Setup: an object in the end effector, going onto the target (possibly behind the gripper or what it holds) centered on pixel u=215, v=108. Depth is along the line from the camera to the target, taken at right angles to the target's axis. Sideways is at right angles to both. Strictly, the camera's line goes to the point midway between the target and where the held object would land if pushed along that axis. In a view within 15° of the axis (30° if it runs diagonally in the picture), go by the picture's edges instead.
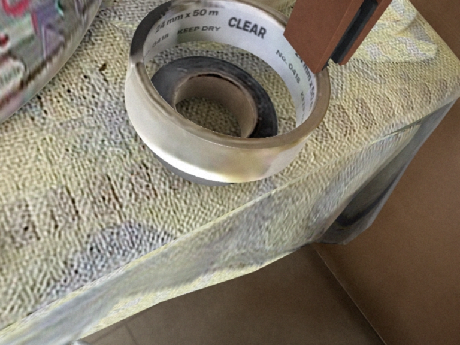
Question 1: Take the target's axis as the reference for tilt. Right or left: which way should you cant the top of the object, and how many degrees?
Right, 2.8 degrees
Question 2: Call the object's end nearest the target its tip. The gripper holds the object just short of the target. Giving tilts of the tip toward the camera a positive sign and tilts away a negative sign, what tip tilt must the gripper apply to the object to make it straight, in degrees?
-2.4°
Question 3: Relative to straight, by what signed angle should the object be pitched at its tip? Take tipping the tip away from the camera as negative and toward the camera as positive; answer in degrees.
-2.4°
